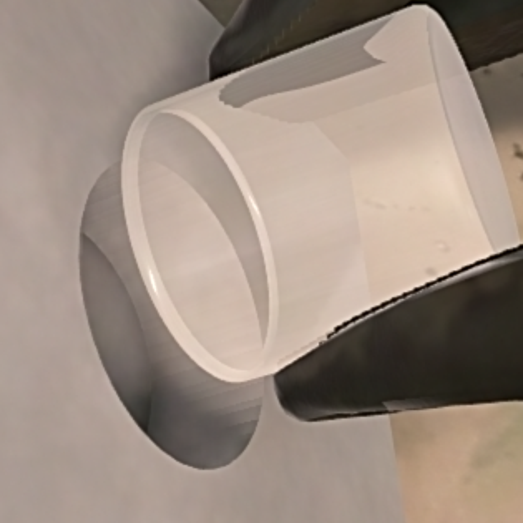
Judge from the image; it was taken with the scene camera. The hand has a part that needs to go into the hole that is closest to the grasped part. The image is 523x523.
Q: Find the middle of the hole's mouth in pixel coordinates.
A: (184, 308)

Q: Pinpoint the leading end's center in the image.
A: (205, 241)

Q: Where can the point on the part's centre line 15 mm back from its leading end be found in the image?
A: (360, 190)

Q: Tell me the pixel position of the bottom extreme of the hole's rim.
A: (235, 459)

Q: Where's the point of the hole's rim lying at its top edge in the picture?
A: (132, 157)

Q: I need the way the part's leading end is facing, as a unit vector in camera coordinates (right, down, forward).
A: [-0.91, 0.29, 0.30]

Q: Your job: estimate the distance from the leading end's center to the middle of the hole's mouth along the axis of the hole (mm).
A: 3.7

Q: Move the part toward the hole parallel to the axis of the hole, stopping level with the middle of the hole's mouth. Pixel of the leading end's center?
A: (170, 253)

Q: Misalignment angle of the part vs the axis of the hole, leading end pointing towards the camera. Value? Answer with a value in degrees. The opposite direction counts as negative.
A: 2

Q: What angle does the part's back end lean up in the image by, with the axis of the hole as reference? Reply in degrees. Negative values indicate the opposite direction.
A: -1

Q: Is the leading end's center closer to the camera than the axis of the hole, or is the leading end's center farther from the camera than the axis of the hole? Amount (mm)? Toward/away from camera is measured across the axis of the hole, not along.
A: 0.9 mm farther

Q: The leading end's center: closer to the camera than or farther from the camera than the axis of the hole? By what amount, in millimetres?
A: 0.9 mm farther

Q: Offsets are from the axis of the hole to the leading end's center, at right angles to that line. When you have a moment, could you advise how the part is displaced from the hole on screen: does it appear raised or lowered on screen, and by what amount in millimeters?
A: Raised, 5.1 mm

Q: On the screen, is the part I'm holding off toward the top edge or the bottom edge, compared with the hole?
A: top
